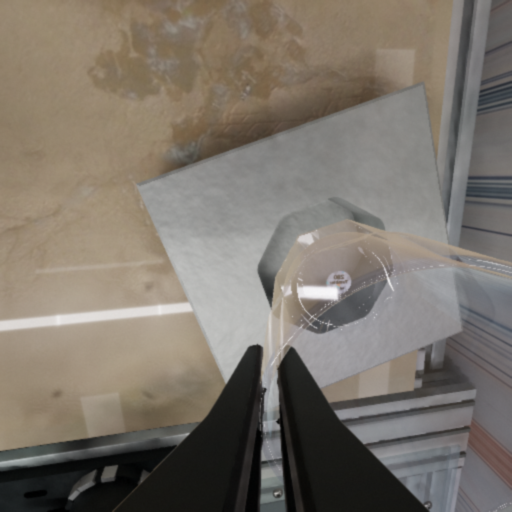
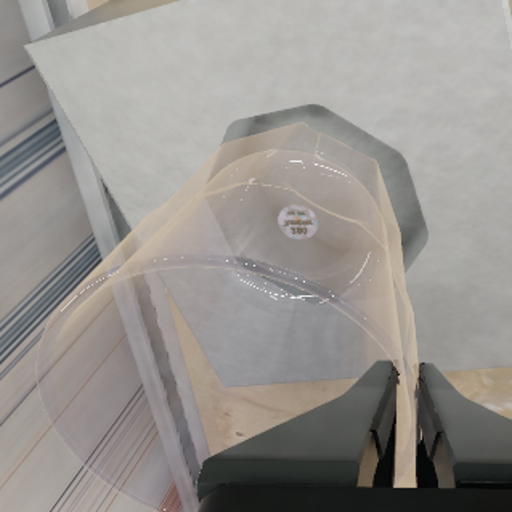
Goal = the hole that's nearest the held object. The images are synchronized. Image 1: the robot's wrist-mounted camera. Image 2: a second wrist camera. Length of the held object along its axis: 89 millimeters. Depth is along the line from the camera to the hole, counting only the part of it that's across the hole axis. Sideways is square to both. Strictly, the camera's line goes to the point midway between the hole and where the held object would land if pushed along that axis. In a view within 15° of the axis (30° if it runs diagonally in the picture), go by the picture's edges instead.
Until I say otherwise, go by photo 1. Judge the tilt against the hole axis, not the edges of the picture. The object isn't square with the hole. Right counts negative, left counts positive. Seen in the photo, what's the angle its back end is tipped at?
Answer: 9°
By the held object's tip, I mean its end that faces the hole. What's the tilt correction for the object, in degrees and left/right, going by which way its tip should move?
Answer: 9° left
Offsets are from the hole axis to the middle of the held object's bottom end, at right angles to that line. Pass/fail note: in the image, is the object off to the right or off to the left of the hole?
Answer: Off to the right
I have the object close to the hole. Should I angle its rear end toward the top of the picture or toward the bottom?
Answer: Top
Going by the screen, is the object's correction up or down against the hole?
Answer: The correction is up on the screen.
